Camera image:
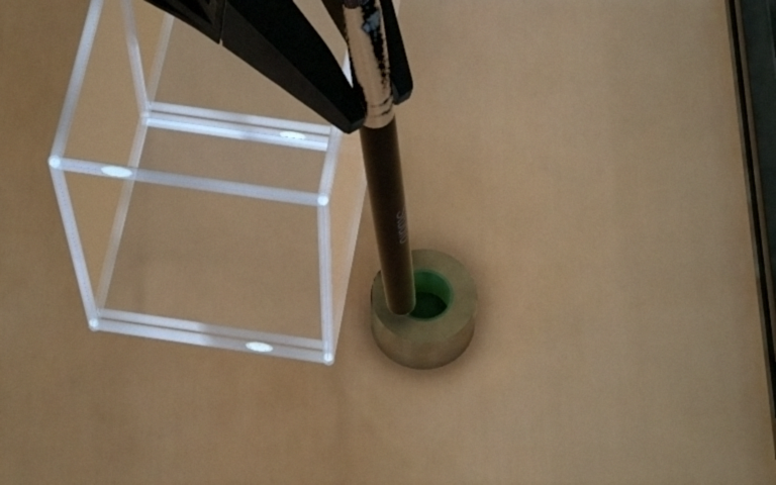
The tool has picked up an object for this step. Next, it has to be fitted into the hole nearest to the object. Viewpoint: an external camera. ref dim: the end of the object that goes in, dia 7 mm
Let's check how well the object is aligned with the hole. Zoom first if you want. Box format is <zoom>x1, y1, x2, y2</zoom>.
<zoom>320, 200, 480, 360</zoom>
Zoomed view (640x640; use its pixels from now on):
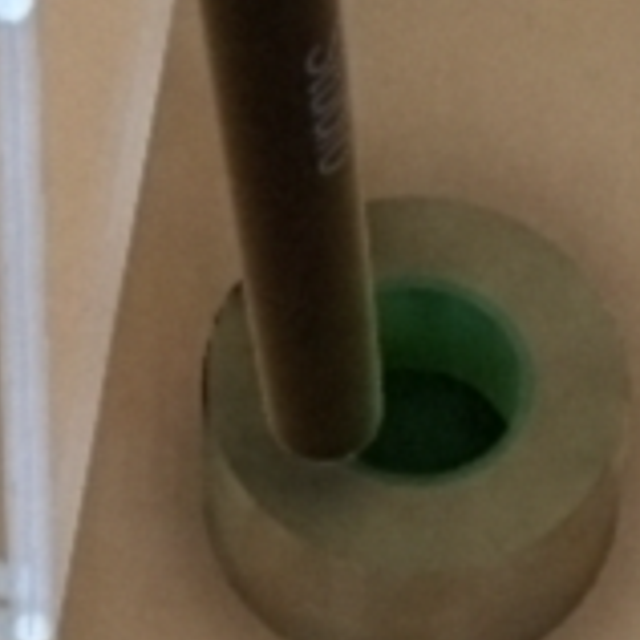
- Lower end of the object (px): (326, 424)
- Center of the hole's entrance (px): (416, 381)
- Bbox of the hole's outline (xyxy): [311, 288, 521, 476]
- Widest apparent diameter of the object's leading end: 113 px
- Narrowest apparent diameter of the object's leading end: 99 px
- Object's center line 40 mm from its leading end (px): (277, 79)
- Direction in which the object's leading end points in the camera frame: [0.07, 0.49, 0.87]
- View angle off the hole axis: 26.7 deg
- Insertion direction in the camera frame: [-0.01, 0.47, 0.88]
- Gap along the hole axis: 1.7 mm
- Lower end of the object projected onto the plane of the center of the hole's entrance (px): (326, 436)
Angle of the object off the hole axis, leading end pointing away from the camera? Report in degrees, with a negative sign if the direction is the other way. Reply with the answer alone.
-1.2
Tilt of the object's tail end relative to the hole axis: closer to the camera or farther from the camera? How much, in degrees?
Farther, 1.2 deg
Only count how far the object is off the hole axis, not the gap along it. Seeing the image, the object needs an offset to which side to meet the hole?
The right
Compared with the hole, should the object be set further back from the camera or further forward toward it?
Further back
